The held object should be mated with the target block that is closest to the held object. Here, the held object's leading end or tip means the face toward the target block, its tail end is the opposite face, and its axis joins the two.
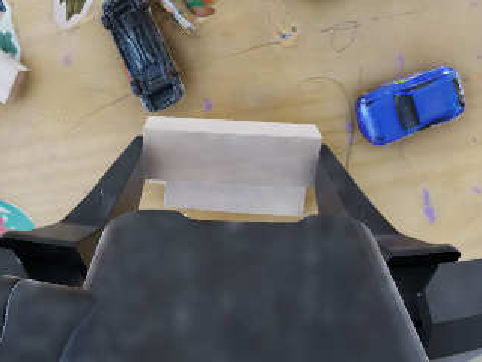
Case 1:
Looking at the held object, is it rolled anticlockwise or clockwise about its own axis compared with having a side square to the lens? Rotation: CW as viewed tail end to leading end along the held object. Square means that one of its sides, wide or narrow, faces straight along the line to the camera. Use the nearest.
Clockwise

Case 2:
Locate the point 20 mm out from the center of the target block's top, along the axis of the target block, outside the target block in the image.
x=232, y=204

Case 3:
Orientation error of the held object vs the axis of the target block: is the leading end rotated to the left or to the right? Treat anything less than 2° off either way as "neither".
Left

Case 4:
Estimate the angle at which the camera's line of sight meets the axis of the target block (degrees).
19

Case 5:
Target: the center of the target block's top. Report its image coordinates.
x=234, y=191

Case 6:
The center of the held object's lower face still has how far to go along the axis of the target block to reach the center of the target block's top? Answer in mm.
Can't tell exactly at this size: roughly 6 to 28 mm. A closer look would help.

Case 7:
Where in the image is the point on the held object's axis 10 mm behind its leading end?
x=231, y=155

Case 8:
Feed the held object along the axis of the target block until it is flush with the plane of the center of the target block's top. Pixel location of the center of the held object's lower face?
x=233, y=136

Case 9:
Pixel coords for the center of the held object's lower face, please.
x=231, y=145

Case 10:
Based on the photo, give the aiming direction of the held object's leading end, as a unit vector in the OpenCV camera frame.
[-0.05, -0.39, 0.92]

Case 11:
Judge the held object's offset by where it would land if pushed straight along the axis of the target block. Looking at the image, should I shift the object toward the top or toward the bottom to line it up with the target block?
Shift it toward the bottom of the image.

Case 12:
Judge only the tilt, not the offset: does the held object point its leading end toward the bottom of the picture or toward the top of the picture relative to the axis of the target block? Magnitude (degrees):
15° up

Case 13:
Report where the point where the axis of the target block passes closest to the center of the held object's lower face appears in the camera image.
x=232, y=206
